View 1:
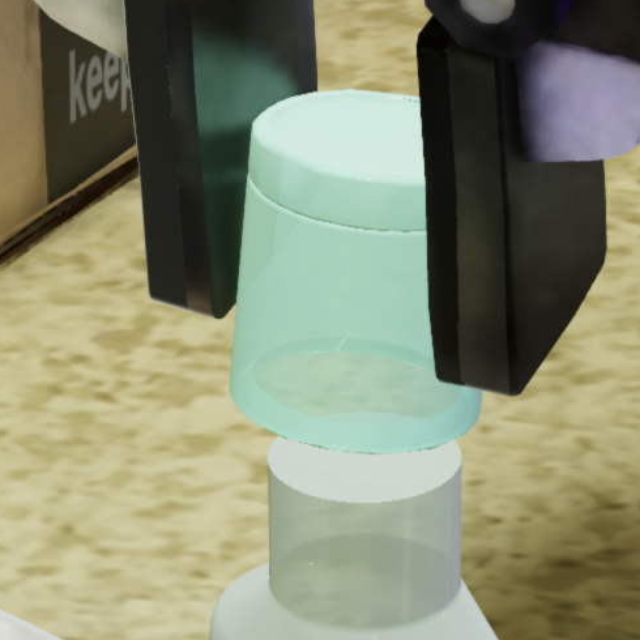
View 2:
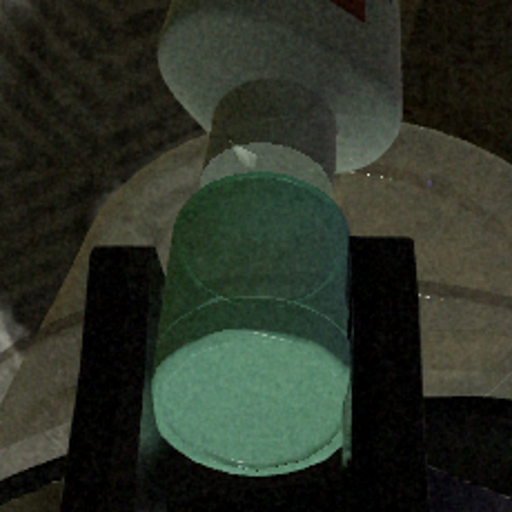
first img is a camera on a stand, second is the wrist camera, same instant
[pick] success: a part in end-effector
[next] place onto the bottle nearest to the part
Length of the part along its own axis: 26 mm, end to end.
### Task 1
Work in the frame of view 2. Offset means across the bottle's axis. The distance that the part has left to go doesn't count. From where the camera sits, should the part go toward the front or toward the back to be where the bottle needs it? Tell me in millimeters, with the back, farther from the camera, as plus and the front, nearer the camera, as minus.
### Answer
-1.8 mm
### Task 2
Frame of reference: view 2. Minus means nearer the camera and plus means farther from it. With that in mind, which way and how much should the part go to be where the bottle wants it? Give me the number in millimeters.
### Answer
-1.8 mm
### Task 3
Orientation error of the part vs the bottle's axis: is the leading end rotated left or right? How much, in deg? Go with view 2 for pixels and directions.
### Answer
left, 3°
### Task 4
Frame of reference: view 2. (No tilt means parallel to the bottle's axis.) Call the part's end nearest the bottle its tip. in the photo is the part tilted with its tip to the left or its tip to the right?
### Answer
left
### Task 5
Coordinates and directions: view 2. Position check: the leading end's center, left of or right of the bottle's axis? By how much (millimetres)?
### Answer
right, 0.2 mm
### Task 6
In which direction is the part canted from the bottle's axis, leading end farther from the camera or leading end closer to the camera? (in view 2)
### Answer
farther
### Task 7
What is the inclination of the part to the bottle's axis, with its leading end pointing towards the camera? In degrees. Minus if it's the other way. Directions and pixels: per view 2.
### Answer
-5
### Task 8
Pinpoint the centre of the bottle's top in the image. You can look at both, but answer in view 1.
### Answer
[364, 456]
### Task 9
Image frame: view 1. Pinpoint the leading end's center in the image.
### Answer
[354, 401]
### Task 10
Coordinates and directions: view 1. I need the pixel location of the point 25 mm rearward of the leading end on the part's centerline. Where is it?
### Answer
[381, 138]
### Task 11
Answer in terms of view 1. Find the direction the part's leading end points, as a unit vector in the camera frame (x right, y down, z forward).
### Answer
[-0.08, 0.92, 0.38]
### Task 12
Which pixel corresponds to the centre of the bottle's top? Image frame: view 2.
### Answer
[266, 193]
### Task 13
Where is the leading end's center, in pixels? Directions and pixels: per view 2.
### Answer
[261, 240]
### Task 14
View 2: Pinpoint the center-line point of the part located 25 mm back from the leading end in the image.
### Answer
[254, 404]
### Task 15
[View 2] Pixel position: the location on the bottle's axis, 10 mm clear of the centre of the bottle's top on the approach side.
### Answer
[258, 252]
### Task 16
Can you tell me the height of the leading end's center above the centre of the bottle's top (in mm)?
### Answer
6.4 mm
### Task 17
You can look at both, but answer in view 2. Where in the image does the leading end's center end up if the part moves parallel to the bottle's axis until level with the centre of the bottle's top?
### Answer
[266, 203]
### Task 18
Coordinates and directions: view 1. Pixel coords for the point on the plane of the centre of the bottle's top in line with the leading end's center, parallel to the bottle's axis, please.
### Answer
[355, 464]
